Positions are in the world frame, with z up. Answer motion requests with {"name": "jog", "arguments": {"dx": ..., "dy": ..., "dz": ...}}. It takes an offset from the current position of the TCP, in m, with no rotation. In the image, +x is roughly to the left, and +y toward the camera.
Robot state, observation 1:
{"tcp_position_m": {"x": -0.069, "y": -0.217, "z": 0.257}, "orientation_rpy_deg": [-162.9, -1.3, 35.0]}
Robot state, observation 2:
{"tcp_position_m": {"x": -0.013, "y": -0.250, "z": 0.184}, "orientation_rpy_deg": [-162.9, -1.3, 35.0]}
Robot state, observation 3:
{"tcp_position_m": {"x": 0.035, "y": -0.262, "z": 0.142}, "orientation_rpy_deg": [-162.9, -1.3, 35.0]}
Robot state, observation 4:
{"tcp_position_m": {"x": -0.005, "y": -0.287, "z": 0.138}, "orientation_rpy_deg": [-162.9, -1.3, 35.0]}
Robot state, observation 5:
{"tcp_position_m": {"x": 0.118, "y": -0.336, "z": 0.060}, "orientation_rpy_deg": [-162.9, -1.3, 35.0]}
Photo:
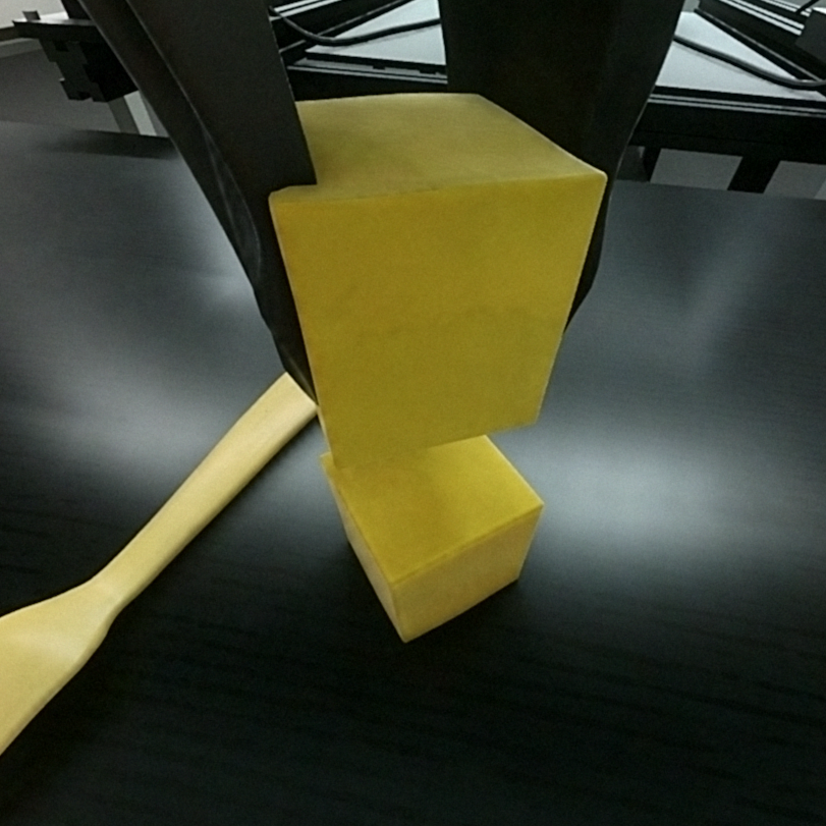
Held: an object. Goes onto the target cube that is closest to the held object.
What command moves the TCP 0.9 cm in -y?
{"name": "jog", "arguments": {"dx": 0.000, "dy": -0.009, "dz": 0.000}}

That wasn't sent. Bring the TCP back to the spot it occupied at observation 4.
{"name": "jog", "arguments": {"dx": -0.123, "dy": 0.049, "dz": 0.078}}
